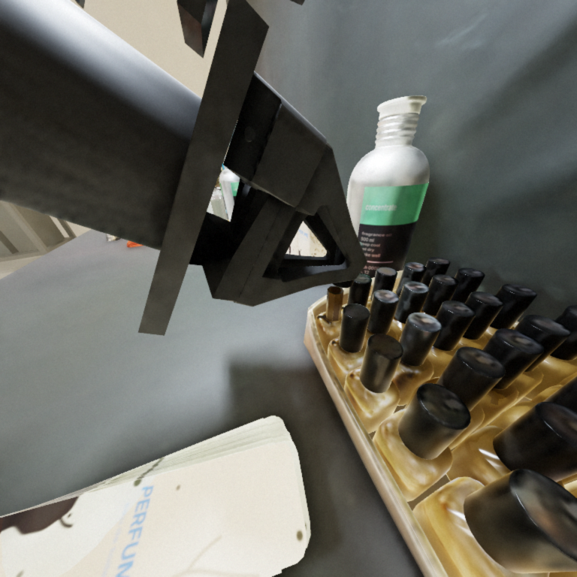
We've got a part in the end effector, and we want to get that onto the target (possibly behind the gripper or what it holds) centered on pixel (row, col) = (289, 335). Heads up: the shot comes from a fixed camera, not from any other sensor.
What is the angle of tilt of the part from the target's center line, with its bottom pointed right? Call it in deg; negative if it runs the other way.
-5

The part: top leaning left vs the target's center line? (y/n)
No

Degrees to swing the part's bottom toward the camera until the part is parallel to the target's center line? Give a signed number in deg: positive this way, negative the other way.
-2

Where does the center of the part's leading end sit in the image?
[341, 282]

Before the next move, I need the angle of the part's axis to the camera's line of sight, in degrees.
62°

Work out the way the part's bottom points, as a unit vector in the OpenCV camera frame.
[-0.05, 0.85, 0.53]

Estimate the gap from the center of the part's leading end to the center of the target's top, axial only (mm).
7 mm

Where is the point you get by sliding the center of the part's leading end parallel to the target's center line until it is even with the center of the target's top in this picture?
[340, 290]

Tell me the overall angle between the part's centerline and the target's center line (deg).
6°
